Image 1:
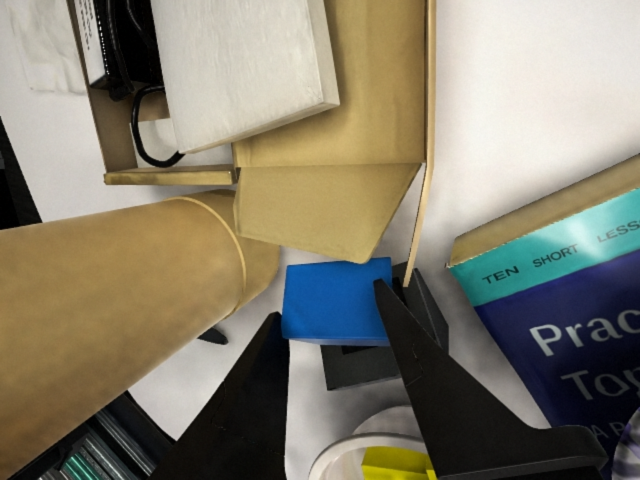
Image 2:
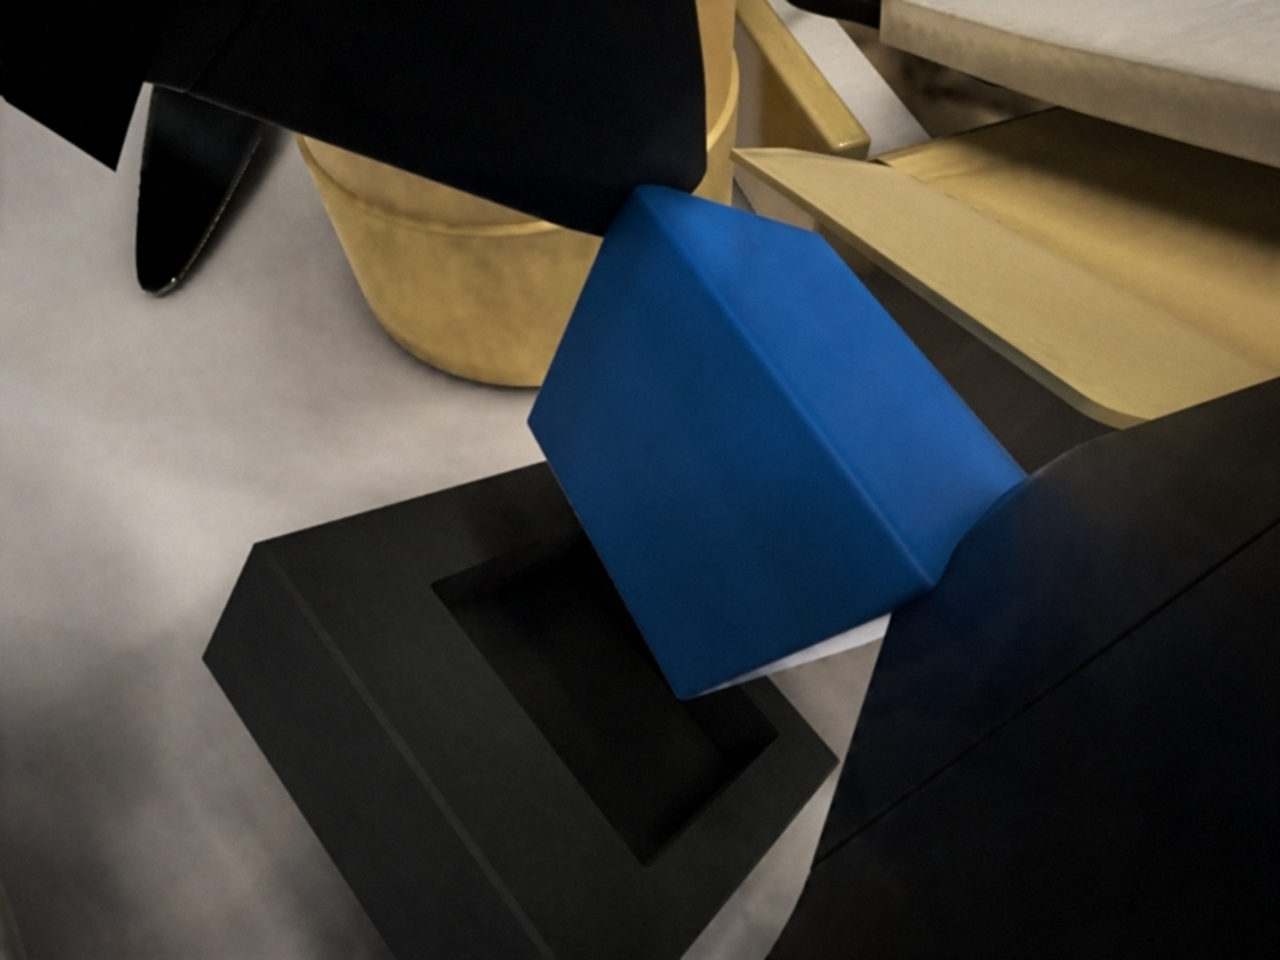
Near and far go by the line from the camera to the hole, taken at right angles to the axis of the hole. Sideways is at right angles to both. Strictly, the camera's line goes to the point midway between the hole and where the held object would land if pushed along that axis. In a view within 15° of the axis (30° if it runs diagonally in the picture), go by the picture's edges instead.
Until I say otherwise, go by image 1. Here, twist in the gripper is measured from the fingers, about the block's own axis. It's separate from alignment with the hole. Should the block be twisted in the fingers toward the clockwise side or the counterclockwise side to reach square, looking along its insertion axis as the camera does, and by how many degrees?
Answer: the counterclockwise side, 15 degrees
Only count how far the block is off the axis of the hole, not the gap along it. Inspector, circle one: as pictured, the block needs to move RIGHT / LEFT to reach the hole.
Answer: Right
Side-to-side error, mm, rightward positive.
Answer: -2.4 mm
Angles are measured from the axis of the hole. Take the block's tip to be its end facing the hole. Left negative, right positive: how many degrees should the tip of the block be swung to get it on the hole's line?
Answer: 2°
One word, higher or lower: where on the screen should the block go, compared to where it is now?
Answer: higher
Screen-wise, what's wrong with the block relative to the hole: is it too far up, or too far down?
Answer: It's too far down on the screen.
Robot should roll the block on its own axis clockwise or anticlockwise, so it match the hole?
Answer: anticlockwise
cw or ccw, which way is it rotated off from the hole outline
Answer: cw
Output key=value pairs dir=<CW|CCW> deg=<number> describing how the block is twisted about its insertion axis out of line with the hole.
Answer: dir=CW deg=14
